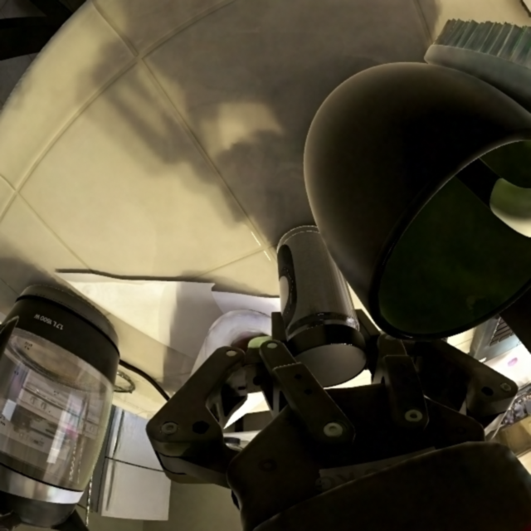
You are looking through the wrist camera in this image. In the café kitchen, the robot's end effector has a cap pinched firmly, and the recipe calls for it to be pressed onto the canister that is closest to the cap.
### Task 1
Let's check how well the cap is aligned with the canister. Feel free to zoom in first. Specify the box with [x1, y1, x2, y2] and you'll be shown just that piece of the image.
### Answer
[250, 280, 380, 410]
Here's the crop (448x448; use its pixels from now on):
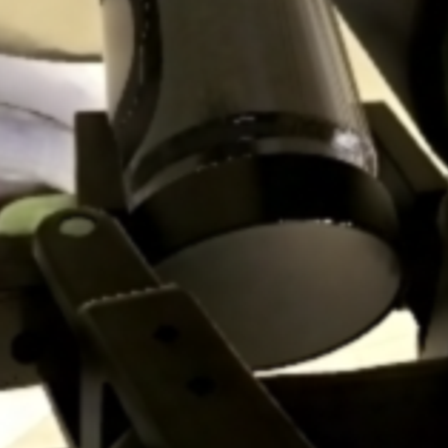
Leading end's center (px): (254, 243)
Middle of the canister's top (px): (250, 206)
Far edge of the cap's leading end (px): (265, 313)
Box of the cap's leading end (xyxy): [113, 150, 393, 317]
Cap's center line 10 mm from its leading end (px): (264, 297)
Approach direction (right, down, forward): [-0.02, -0.69, 0.73]
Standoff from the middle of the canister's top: 6.9 mm
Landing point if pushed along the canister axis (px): (249, 207)
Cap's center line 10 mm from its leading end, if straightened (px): (263, 300)

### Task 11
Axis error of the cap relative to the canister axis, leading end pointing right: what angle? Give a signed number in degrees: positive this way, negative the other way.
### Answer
-1

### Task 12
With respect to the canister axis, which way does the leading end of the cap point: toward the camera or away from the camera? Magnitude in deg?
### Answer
Away, 7°

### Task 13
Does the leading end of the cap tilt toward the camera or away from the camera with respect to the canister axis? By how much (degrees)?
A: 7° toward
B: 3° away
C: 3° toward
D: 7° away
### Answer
D

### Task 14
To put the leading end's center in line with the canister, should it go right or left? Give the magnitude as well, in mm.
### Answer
Right, 0.2 mm
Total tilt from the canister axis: 7°
